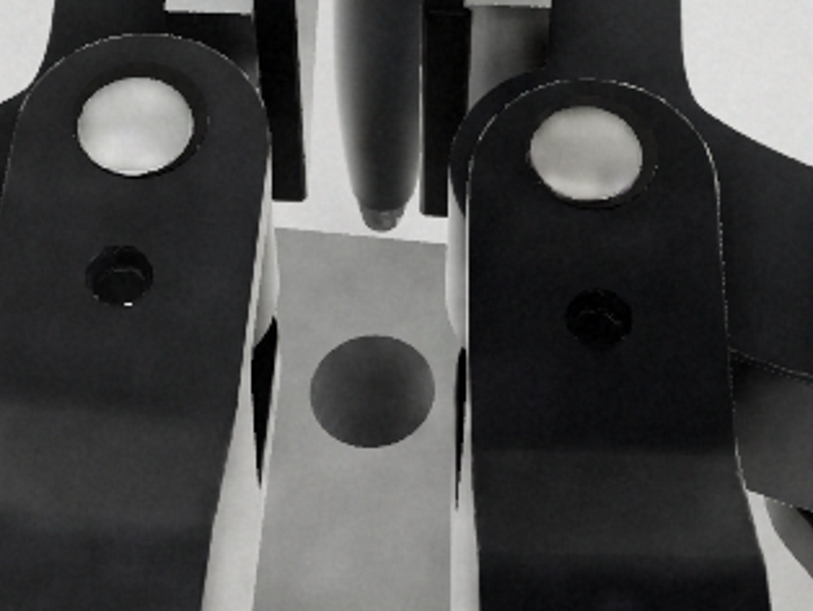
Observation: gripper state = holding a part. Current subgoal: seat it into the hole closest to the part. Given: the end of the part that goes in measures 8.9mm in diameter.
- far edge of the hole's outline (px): [363, 336]

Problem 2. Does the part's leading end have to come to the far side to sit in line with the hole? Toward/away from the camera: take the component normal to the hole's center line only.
no

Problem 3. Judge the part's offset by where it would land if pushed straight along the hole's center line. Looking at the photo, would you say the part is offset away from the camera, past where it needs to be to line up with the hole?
Yes
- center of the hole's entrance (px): [372, 390]
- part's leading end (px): [381, 217]
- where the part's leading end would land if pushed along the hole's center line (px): [399, 332]
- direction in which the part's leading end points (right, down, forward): [-0.03, 0.45, 0.89]

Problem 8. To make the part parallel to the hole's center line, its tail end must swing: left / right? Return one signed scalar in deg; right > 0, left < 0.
-5

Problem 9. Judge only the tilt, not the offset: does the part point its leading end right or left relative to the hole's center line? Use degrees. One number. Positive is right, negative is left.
-5
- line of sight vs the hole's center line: 27°

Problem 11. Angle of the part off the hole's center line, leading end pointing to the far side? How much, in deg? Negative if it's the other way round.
5
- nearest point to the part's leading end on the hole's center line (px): [351, 279]

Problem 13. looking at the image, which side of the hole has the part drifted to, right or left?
right

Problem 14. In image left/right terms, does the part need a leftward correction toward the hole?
Yes
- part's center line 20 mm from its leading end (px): [386, 105]
